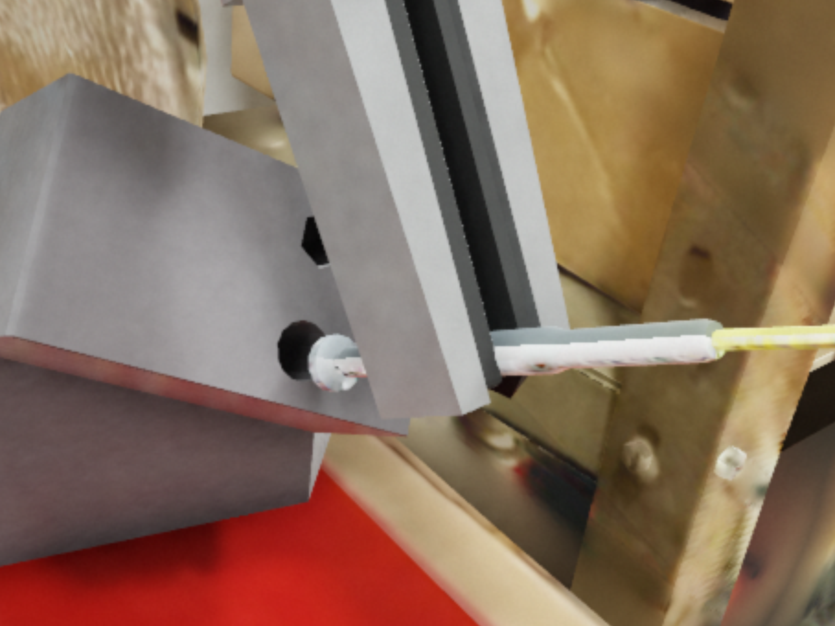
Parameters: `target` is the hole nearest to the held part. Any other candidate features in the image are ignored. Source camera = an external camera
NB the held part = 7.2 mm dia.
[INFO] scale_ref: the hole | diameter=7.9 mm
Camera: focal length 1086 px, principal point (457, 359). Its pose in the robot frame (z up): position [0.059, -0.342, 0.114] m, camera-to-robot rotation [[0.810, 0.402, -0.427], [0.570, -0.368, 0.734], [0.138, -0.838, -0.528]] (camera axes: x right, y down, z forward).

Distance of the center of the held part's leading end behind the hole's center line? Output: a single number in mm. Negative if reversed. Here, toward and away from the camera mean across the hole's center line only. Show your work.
Leading end at (329, 363), hole at (303, 351)
Gap along the axis ≈ 2.7 mm
Pushed straight in, it lands at (317, 363)
Its miss has a component of 13.7 px away from the viewer
Scale that way ≈ 6.58 px/mm
Offset = 13.7 / 6.58 = 2.1 mm
Answer: 2.1
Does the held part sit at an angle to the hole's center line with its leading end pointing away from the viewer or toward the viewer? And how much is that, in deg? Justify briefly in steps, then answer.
Leading end at (329, 363)
50 mm back along its center line: (643, 346)
If it were straight, that would be at (638, 353)
The difference has a component of 5.1 px away from the viewer
At about 6.96 px/mm, that's 5.1 / 6.96 = 0.7 mm
Its back end leans asin(0.7 / 50) = 1° that way, so its leading end points toward the viewer
Answer: toward, 1°
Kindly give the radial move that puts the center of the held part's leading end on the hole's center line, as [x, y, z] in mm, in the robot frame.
[-1.4, -1.3, 1.9]
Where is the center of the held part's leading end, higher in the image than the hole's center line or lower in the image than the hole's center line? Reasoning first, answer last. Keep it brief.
Leading end at (329, 363), hole at (303, 351)
Gap along the axis ≈ 2.7 mm
Pushed straight in, it lands at (317, 363)
Its miss has a component of 13.5 px toward the bottom of the picture
Scale that way ≈ 7.82 px/mm
Offset = 13.5 / 7.82 = 1.7 mm
Answer: lower
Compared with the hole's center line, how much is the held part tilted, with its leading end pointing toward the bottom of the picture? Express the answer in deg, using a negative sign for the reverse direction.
1
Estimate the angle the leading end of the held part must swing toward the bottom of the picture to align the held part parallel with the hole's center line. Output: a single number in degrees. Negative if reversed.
-1
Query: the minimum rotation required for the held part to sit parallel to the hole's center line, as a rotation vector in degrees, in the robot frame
[1, 0, -1]
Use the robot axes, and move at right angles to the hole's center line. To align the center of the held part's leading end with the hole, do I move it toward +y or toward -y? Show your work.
Move toward the bottom of the picture ≈ -1.7 mm, along [0.43, -0.34, -0.84]
Move away from the viewer ≈ -2.1 mm, along [0.31, 0.93, -0.21]
y: -1.7 × -0.34 + -2.1 × 0.93 = -1.4 mm
Answer: -y
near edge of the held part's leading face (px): (306, 364)
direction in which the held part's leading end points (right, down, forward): [-0.67, 0.03, 0.74]
